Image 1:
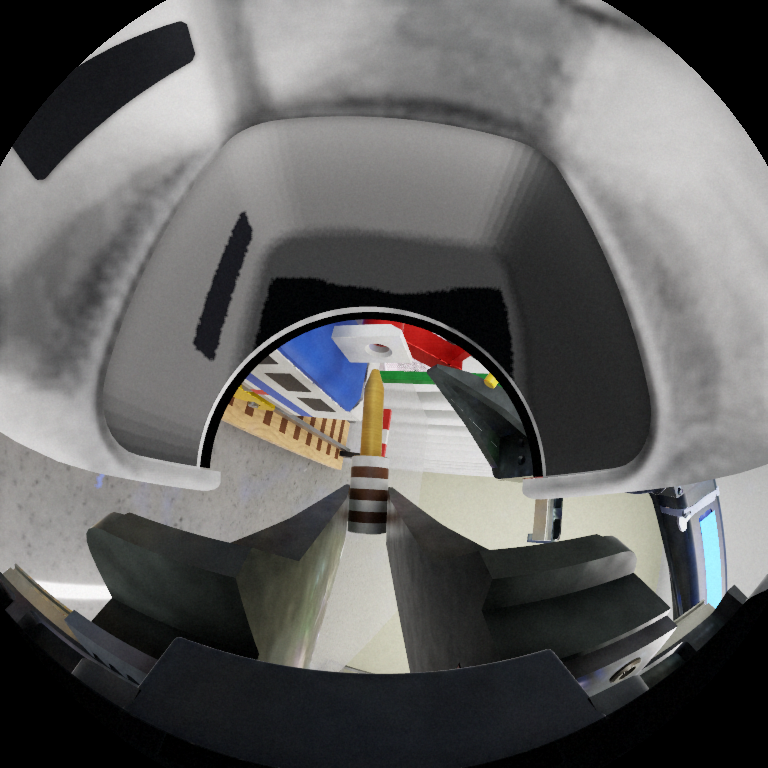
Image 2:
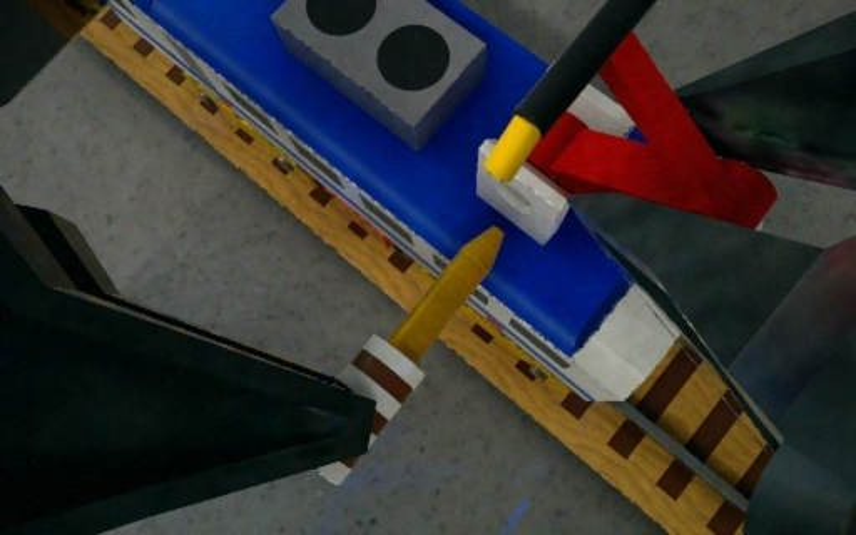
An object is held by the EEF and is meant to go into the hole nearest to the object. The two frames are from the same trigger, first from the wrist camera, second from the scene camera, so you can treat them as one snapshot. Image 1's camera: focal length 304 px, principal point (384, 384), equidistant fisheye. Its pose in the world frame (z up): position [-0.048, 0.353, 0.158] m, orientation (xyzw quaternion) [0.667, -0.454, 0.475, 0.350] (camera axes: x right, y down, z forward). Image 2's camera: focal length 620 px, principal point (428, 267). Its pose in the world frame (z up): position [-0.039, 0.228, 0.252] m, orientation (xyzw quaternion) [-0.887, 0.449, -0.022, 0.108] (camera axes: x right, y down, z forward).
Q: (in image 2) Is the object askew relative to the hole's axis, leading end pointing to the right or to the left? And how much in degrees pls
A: 1° left
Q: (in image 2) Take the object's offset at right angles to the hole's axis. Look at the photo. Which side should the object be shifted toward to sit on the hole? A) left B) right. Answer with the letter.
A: A
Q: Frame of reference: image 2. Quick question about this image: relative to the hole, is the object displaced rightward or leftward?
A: It's displaced rightward.
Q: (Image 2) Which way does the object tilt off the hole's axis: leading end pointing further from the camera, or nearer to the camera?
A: Further
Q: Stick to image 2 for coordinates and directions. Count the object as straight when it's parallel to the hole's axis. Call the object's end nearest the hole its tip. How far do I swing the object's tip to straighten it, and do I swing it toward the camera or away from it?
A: 7°, toward the camera
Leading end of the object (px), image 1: (375, 370)
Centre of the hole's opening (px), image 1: (378, 350)
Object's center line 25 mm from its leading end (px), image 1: (372, 430)
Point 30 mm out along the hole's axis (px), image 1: (364, 419)
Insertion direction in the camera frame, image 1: [0.17, -0.91, 0.37]
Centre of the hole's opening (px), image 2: (514, 197)
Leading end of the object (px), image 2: (498, 231)
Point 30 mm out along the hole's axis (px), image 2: (429, 298)
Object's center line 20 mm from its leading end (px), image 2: (444, 298)
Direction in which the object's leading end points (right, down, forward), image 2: [0.62, -0.75, 0.23]
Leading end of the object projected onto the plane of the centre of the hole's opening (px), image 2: (521, 203)
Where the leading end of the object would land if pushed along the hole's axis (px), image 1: (379, 352)
